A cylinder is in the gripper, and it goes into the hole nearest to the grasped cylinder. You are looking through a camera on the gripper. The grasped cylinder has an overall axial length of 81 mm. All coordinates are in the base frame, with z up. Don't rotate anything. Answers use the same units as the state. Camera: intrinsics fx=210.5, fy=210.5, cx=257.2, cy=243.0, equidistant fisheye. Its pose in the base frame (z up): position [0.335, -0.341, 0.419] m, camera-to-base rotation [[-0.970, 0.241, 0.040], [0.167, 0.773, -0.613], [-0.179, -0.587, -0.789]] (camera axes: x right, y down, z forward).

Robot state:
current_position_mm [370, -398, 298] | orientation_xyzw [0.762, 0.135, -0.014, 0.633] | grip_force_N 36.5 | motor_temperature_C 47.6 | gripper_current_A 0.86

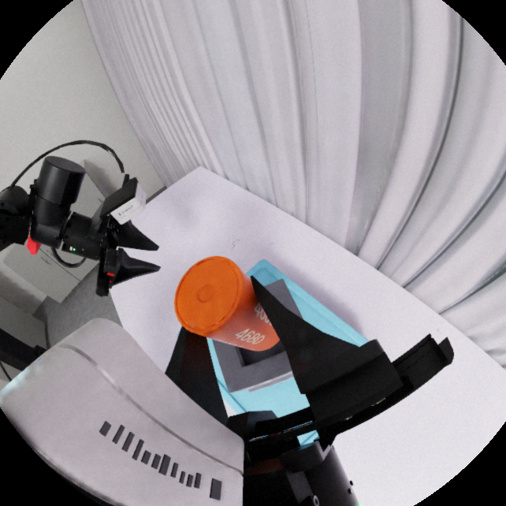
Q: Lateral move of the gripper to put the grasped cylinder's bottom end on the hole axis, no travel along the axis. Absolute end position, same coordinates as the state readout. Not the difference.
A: [376, -395, 298]
